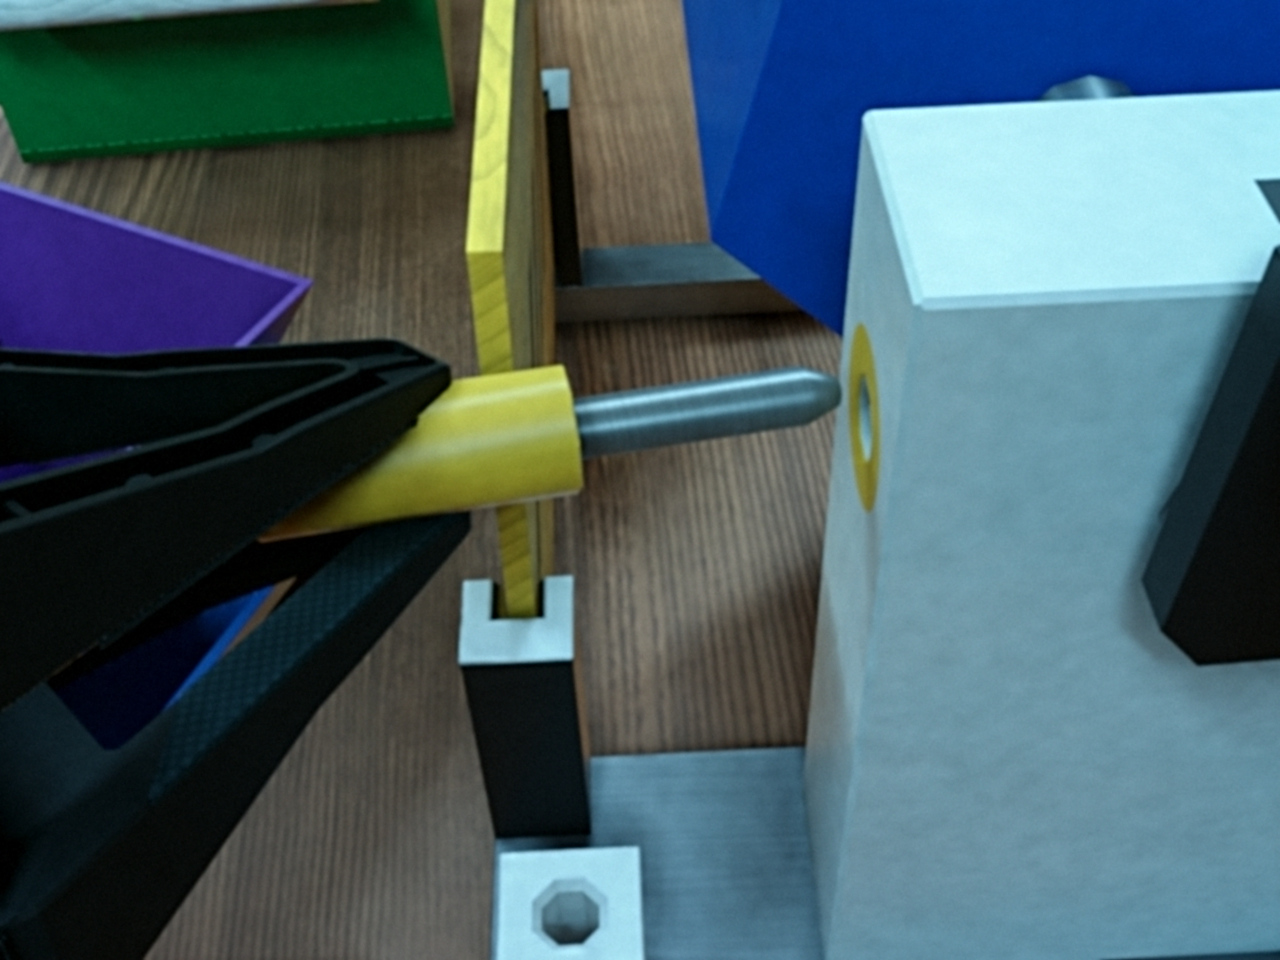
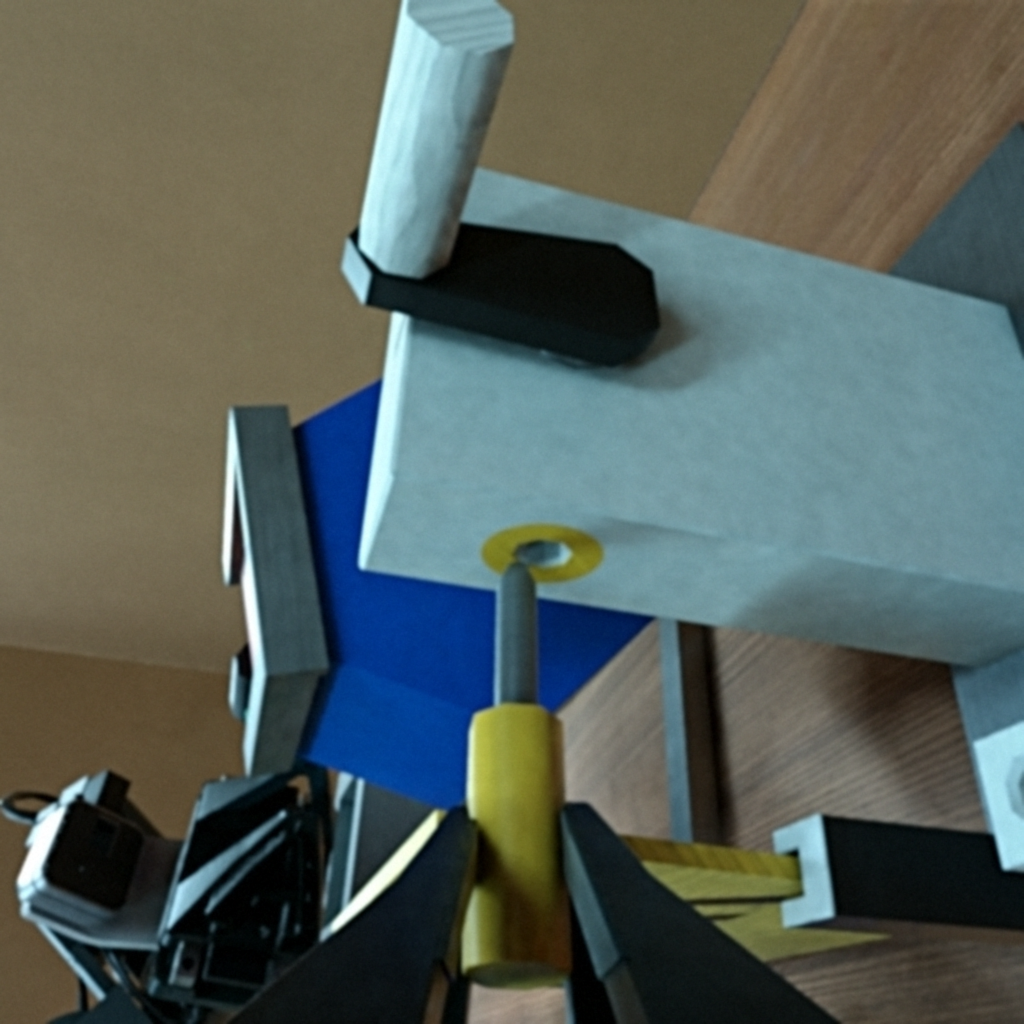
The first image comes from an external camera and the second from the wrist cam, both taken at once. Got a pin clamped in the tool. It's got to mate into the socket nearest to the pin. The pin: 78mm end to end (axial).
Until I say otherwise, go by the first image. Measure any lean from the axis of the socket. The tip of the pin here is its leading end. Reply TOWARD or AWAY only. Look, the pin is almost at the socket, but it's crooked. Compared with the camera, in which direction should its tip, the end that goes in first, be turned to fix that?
TOWARD

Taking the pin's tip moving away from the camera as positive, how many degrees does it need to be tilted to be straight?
-7°

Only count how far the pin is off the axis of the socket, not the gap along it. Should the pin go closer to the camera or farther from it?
Farther

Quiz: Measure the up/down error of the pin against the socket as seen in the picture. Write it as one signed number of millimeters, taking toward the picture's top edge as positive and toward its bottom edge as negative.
+4 mm

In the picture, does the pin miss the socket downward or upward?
It misses upward in the picture.

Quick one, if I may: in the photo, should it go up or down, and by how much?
Down, 4 mm

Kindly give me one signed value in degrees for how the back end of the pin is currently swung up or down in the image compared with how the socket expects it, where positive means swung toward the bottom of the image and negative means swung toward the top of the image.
+5°

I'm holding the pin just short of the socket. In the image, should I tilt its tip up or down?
Down

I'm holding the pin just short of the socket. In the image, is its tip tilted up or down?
Up
